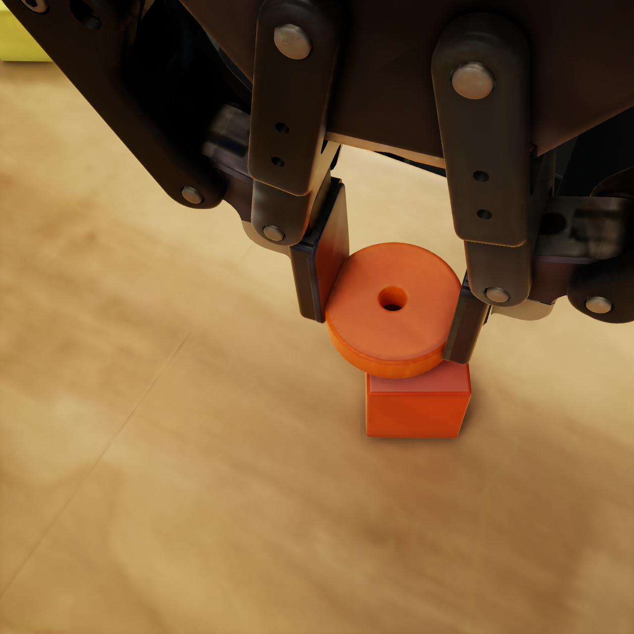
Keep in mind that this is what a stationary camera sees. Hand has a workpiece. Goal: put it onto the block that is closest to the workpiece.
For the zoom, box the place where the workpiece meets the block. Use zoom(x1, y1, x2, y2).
zoom(230, 250, 510, 530)
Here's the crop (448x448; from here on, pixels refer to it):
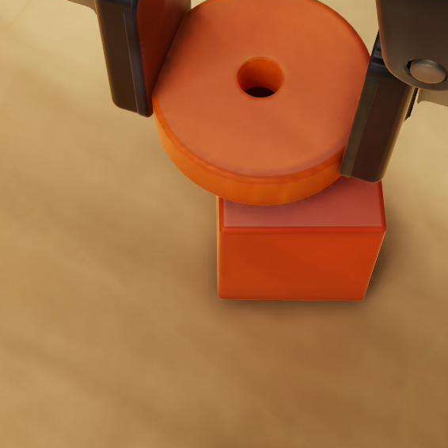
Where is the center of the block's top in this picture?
[298, 145]
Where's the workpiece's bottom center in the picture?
[261, 107]
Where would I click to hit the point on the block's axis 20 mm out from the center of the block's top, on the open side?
[308, 84]
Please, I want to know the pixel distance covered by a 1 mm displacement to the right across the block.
5.8
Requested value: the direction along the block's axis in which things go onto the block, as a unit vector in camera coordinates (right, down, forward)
[0.05, 0.51, 0.86]
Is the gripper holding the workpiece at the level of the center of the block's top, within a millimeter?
no
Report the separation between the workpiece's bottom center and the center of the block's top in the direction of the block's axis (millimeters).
6
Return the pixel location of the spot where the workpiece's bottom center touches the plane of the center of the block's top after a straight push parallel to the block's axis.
[259, 123]
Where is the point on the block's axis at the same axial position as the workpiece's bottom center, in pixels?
[300, 129]
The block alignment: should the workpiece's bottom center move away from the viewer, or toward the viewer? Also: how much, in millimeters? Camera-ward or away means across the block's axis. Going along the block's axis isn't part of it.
3 mm toward
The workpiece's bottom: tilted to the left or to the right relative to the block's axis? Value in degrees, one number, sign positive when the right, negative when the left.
1
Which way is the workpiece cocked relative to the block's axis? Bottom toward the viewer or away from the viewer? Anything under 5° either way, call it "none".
none
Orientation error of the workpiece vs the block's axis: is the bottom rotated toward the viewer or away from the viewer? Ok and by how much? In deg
3° away
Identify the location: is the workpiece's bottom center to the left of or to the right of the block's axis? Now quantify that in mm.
7 mm left
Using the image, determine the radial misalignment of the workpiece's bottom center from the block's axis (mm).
8
